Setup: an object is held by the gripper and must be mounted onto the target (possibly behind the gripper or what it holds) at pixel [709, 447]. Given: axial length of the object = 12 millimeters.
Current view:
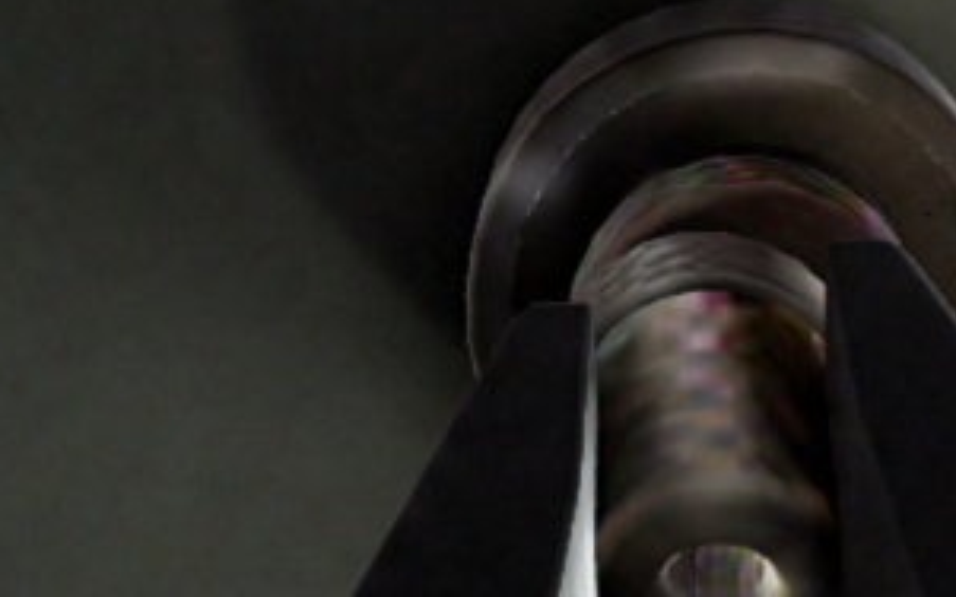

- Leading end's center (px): [710, 375]
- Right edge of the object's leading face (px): [837, 368]
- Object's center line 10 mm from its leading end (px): [719, 550]
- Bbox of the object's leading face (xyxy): [585, 278, 835, 467]
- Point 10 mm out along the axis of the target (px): [714, 529]
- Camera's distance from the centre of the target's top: 12.7 cm
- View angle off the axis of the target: 20°
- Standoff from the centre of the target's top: 4.0 mm
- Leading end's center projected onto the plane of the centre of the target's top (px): [708, 347]
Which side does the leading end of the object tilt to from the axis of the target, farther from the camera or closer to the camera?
Closer
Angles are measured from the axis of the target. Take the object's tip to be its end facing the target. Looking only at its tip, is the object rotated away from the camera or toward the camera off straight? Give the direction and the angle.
Toward the camera, 26°
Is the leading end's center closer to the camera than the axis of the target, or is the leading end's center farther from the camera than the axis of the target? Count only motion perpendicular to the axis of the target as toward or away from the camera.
Closer
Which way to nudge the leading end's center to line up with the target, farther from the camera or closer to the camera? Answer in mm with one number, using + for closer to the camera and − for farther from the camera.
-4.7
